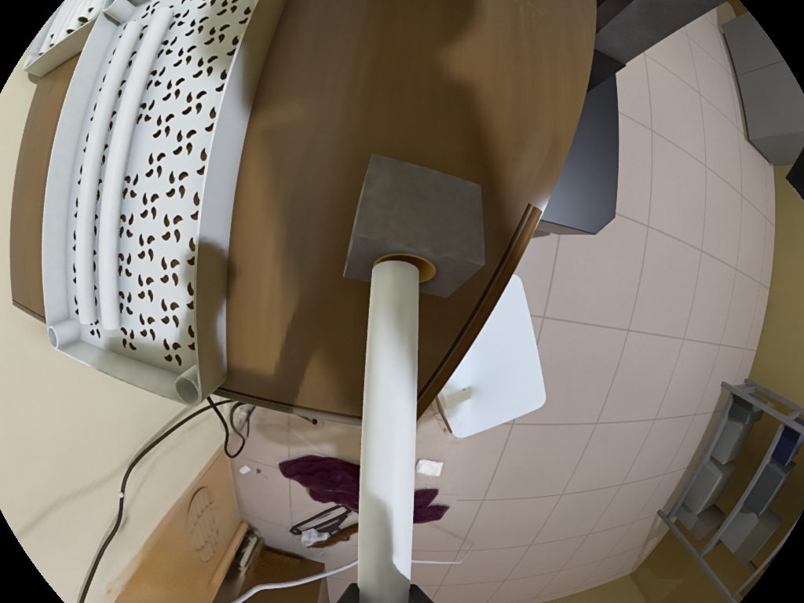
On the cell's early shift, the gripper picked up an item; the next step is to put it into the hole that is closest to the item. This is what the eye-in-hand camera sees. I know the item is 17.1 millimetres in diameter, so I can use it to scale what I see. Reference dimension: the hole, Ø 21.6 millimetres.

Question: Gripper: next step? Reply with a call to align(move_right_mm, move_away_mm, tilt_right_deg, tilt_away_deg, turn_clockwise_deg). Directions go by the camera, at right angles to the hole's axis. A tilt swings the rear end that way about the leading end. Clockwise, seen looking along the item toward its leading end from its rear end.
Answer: align(3.3, 2.5, -3, 0, 0)

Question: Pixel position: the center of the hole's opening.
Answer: (404, 269)

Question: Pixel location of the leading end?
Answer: (395, 272)

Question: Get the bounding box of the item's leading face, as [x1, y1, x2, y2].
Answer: [372, 260, 418, 282]

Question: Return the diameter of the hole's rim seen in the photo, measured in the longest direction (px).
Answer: 57 px

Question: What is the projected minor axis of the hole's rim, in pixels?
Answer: 26 px

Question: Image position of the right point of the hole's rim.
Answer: (432, 272)

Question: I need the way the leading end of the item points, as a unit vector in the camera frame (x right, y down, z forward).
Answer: [0.03, -0.93, 0.38]

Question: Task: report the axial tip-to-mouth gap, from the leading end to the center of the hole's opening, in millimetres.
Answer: 2.7 mm

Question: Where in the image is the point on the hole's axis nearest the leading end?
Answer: (404, 276)

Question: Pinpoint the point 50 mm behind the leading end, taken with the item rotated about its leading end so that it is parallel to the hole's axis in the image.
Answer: (380, 411)

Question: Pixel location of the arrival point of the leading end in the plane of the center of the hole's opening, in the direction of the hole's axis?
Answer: (396, 265)
